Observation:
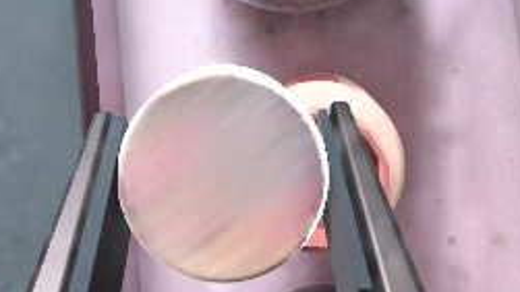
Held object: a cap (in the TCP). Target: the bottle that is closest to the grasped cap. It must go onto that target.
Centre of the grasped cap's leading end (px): (224, 156)
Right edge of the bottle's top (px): (392, 185)
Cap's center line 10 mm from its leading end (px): (223, 166)
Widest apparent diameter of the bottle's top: 144 px
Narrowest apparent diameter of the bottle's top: 136 px
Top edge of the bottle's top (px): (319, 111)
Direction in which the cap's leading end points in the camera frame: [0.00, 0.05, 1.00]
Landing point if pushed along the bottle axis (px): (237, 142)

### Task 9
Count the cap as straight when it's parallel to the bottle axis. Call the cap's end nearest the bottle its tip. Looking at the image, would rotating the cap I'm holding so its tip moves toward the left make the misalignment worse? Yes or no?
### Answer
Yes

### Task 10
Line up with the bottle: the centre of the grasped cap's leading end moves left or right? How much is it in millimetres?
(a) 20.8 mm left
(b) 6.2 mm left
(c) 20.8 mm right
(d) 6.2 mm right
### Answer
c

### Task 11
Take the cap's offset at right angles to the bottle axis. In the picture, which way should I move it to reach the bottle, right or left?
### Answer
right

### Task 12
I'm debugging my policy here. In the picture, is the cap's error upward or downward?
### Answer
Upward

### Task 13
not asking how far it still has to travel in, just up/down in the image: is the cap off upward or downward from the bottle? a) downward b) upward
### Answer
b

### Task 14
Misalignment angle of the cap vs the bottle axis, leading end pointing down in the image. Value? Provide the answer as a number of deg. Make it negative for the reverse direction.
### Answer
-1

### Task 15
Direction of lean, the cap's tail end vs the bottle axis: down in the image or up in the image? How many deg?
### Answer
1° down
